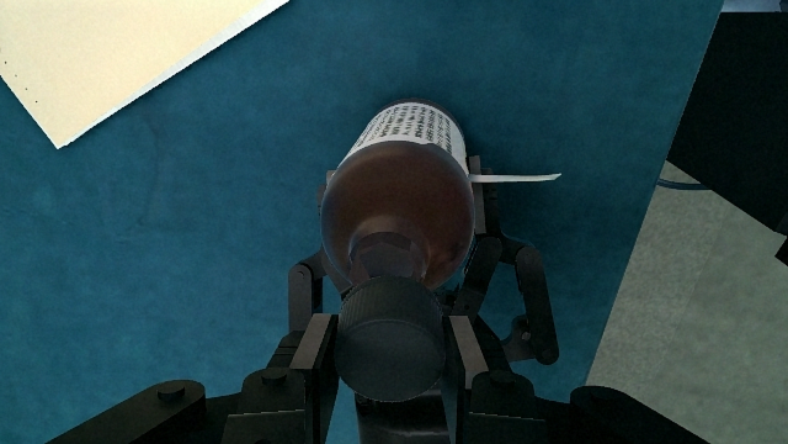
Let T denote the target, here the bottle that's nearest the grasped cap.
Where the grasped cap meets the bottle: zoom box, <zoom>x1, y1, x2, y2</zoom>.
<zoom>320, 220, 500, 400</zoom>
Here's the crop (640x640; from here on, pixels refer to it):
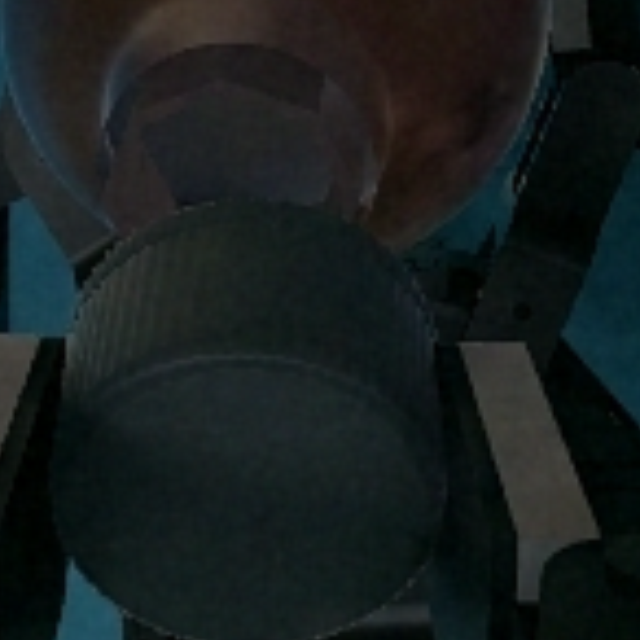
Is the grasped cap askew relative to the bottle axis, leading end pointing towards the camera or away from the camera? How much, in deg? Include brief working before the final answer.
If it were straight, the grasped cap would be seen about 31° from end-on
It's seen about 37° from end-on
Its back end leans 37 - 31 = 6° away from the camera, so its leading end points towards the camera
Answer: Towards, 6 degrees
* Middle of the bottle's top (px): [231, 199]
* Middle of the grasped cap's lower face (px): [252, 350]
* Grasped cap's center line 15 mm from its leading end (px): [248, 473]
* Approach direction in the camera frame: [0.08, -0.35, 0.93]
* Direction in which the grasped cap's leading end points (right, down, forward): [0.02, -0.46, 0.89]
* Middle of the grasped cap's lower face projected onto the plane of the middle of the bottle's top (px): [276, 208]
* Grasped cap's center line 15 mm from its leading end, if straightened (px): [234, 454]
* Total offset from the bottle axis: 4.3 mm
